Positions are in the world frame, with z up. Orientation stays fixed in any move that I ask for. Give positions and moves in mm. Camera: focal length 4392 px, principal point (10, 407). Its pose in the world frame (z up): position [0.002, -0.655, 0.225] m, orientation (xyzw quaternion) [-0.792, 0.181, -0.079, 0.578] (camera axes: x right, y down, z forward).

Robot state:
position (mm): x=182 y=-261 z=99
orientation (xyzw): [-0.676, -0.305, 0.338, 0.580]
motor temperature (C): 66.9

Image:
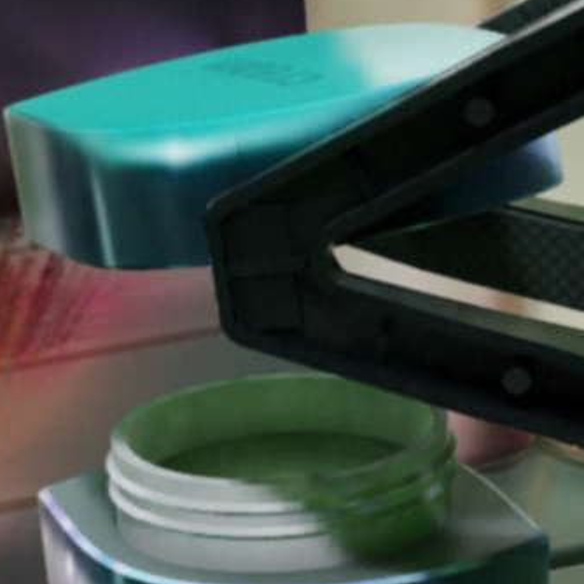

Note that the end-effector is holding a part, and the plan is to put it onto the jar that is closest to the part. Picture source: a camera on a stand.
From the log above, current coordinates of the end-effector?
x=182 y=-261 z=99

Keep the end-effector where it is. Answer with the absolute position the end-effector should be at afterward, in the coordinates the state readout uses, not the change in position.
x=182 y=-261 z=99
